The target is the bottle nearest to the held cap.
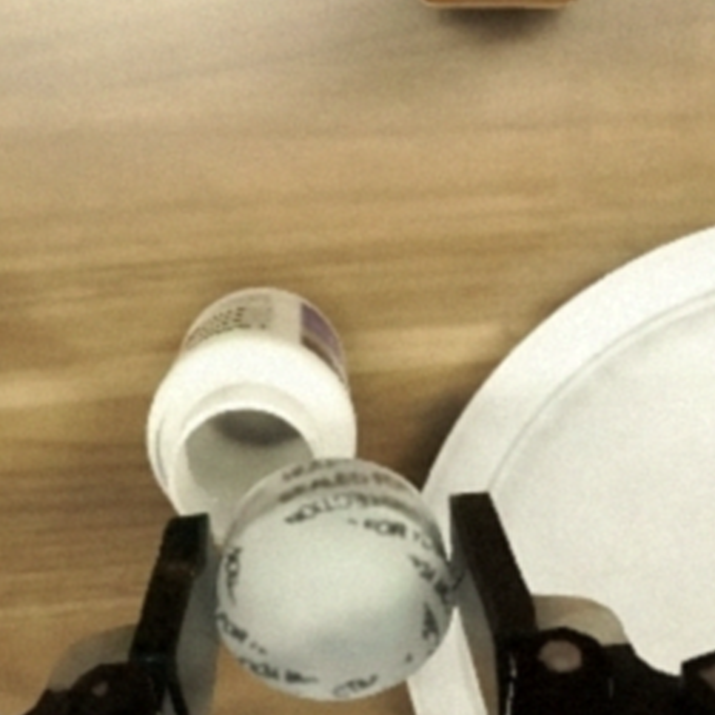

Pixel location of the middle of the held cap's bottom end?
(331, 550)
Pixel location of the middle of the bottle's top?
(245, 477)
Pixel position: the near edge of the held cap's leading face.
(337, 452)
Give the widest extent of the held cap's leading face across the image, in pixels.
217 px
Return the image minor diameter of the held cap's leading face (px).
185 px
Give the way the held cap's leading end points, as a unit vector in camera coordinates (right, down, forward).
[0.00, -0.33, 0.94]
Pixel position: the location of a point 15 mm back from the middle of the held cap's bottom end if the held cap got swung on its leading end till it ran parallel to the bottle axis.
(335, 593)
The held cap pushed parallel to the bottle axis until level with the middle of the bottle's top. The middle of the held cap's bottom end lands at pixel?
(328, 508)
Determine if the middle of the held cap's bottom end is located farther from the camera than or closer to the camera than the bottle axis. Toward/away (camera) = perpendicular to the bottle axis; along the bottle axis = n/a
Farther
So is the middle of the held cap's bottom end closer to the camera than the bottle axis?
No
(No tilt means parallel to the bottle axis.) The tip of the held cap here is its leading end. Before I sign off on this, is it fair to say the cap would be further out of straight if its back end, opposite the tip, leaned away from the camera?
Yes
